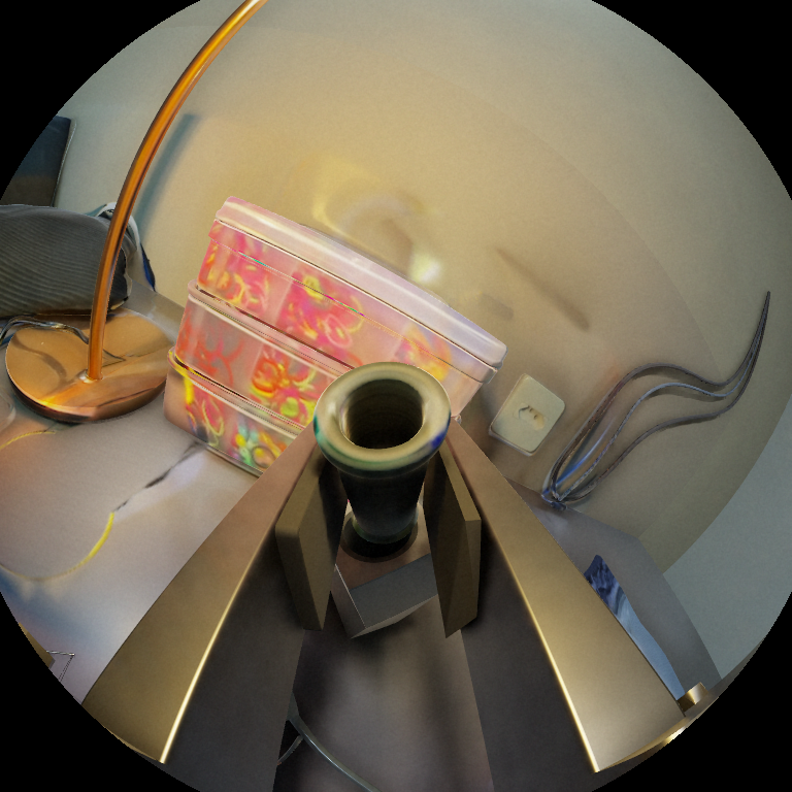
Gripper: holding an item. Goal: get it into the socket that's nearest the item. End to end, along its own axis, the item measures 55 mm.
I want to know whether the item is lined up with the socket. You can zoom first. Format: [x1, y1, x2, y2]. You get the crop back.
[230, 290, 600, 660]
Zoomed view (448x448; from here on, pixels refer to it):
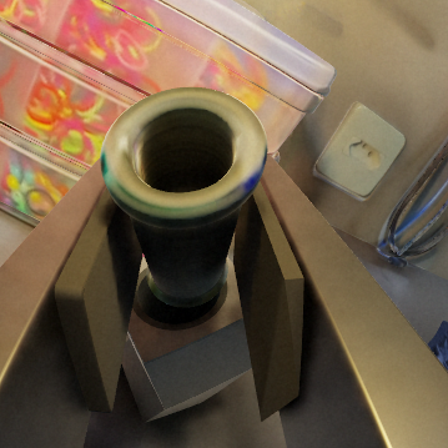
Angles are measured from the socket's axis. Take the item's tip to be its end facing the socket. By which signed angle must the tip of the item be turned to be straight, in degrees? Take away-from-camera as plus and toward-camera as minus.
-23°
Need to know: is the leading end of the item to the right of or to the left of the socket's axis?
Right
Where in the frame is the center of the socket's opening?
[178, 290]
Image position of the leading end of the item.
[187, 270]
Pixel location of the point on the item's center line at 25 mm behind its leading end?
[183, 239]
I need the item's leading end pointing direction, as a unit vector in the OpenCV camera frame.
[0.00, 0.58, 0.82]
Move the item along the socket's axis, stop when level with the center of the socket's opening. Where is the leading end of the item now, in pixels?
[189, 288]
